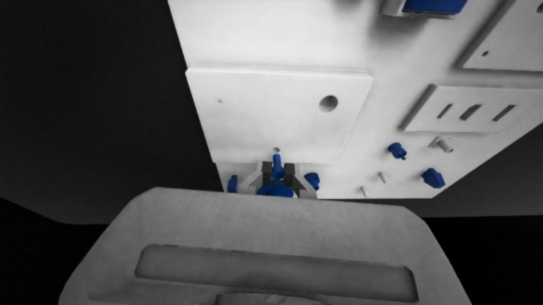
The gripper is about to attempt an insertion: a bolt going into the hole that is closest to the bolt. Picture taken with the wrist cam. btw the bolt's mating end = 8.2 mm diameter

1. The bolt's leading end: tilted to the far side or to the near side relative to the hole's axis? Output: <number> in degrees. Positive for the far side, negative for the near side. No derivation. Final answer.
5
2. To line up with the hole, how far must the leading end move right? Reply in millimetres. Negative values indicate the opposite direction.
-0.4
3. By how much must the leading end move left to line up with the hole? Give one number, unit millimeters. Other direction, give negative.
0.4
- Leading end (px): (276, 156)
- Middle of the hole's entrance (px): (275, 150)
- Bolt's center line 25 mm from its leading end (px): (277, 173)
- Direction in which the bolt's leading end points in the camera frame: [-0.02, -0.64, 0.77]
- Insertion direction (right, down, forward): [-0.03, -0.70, 0.71]
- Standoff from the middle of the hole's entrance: 9.3 mm
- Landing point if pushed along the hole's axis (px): (276, 150)
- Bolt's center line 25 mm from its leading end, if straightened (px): (278, 174)
